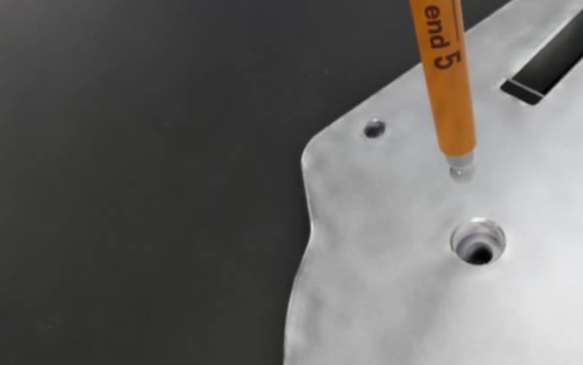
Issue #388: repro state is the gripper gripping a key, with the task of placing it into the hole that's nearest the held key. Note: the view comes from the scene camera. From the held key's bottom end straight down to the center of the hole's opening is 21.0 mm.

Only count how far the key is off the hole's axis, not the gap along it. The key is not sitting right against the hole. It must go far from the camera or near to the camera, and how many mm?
Near to the camera, by 4.9 mm.
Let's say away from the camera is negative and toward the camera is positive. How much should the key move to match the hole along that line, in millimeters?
+4.9 mm
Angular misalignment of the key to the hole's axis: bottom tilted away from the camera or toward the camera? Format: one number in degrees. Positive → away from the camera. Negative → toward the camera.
-5
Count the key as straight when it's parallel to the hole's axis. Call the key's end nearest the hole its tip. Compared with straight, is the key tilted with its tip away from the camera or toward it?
It's tilted with its tip toward the camera.
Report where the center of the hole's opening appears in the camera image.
(477, 241)
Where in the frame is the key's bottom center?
(463, 177)
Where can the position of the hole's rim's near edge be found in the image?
(480, 263)
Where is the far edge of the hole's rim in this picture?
(474, 220)
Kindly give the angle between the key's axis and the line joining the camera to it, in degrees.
39°
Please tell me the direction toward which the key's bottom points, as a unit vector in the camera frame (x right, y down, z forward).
[0.30, 0.59, 0.75]
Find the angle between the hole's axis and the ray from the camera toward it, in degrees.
28°
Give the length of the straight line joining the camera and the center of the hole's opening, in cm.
14.8 cm
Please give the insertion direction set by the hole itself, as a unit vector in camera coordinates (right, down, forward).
[0.30, 0.52, 0.80]
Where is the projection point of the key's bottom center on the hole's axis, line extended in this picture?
(471, 195)
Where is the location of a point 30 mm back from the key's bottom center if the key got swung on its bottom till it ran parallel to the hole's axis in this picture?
(448, 83)
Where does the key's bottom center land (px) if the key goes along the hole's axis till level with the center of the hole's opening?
(470, 224)
